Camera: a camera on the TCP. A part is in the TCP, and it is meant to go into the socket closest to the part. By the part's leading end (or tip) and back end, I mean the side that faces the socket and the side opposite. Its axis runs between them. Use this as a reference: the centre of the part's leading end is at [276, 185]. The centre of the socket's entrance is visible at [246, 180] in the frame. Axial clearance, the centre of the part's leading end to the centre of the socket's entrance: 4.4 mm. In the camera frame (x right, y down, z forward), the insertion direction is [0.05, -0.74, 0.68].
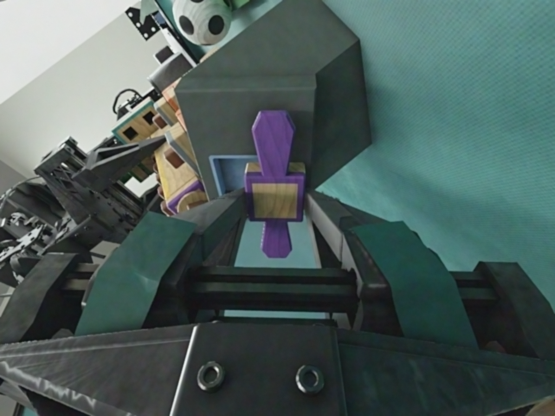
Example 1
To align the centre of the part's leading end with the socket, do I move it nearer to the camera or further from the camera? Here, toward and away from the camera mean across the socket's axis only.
Further

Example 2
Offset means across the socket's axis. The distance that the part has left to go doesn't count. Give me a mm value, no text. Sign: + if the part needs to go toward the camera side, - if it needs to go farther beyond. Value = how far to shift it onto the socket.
-4.0

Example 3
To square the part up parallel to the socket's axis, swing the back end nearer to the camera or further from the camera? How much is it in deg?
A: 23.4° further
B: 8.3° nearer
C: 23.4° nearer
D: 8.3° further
D

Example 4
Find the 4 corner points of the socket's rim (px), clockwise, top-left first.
[212, 158], [272, 157], [275, 200], [223, 200]

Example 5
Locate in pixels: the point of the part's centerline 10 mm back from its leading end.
[275, 195]

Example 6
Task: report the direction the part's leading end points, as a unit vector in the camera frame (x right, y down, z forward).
[0.03, -0.63, 0.77]

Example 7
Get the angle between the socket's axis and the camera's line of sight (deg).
42.9

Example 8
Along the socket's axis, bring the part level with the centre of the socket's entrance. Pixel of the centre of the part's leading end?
[276, 180]

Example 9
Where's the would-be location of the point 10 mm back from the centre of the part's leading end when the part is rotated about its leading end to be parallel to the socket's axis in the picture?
[275, 197]
